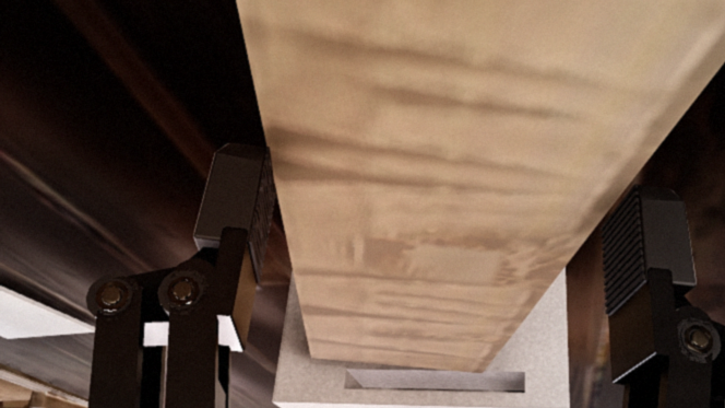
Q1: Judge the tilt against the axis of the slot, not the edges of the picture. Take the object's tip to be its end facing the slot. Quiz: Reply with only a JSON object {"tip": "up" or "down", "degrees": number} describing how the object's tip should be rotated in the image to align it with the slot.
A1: {"tip": "down", "degrees": 3.3}
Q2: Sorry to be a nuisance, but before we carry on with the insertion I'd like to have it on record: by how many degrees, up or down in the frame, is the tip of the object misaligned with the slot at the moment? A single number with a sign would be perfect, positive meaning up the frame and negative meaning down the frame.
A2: +3.3°
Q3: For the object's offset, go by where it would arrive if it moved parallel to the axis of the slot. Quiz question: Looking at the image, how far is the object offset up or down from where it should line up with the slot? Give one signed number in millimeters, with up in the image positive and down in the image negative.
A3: +4.6 mm
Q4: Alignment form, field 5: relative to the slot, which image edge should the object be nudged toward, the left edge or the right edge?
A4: Right edge
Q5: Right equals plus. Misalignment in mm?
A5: -11.7 mm
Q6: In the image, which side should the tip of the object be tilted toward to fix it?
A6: Right
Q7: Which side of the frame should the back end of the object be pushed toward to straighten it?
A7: Left
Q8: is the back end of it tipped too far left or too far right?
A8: right
